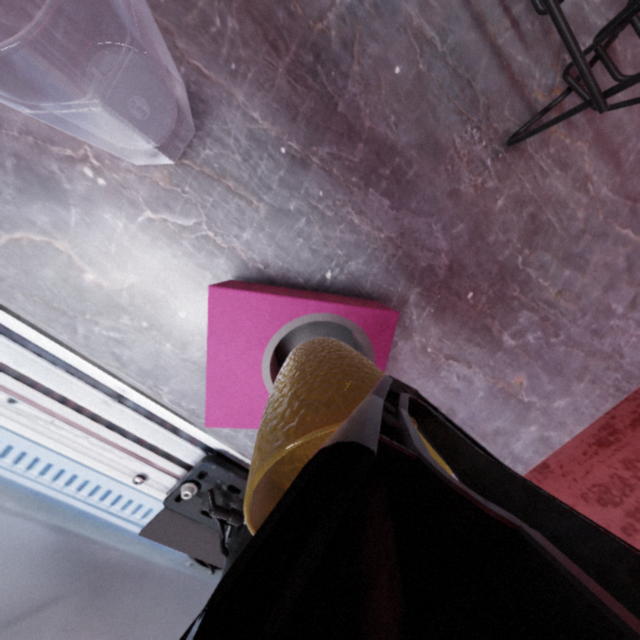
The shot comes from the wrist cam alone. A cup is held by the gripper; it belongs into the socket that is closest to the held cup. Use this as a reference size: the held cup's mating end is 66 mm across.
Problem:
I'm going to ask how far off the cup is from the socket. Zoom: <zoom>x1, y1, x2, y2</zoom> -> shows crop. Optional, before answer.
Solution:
<zoom>230, 300, 400, 470</zoom>
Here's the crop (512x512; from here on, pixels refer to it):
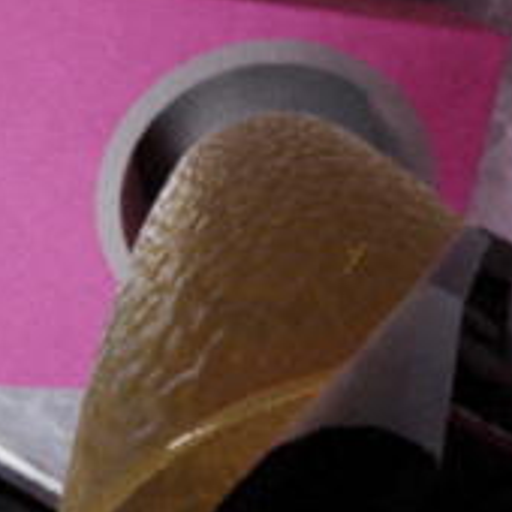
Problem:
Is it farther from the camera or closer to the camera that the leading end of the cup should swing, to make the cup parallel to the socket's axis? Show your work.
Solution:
Leading end at (272, 206)
30 mm back along its center line: (296, 297)
If it were straight, that would be at (293, 285)
The difference has a component of 12.6 px farther from the camera
At about 4.58 px/mm, that's 12.6 / 4.58 = 2.8 mm
Its tail end leans asin(2.8 / 30) = 5° that way, so its leading end points closer to the camera
Answer: farther
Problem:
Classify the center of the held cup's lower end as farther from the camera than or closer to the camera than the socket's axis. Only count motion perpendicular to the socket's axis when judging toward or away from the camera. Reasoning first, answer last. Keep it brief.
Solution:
Leading end at (272, 206), socket at (271, 205)
Gap along the axis ≈ 3.0 mm
Pushed straight in, it lands at (271, 200)
Its miss has a component of 5.3 px closer to the camera
Scale that way ≈ 3.78 px/mm
Offset = 5.3 / 3.78 = 1.4 mm
Answer: closer
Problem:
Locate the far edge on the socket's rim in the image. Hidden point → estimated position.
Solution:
(302, 326)
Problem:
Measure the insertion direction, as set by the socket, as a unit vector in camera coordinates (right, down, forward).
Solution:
[-0.12, -0.26, 0.96]
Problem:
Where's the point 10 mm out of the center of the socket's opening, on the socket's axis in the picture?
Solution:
(277, 227)
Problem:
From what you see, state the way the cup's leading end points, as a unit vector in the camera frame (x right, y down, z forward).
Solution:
[-0.14, -0.35, 0.93]
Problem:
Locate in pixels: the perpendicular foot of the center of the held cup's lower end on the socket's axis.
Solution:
(273, 211)
